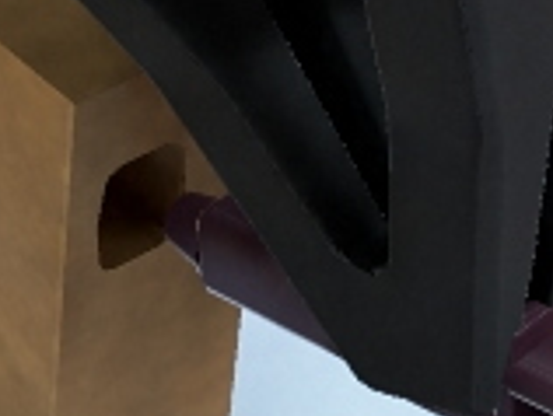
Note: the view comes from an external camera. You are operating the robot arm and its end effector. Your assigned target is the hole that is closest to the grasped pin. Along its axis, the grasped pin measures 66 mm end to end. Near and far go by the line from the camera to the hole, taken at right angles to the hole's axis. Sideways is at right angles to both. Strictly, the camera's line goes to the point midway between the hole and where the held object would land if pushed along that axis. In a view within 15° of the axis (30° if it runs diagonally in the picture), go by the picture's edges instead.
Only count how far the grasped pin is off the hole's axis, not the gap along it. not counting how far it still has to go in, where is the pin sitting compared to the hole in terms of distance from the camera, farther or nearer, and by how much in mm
nearer, 0.9 mm
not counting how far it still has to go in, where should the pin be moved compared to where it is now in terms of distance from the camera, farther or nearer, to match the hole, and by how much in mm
farther, 0.9 mm
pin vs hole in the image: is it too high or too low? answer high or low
high
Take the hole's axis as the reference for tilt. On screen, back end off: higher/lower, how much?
Higher, 11°
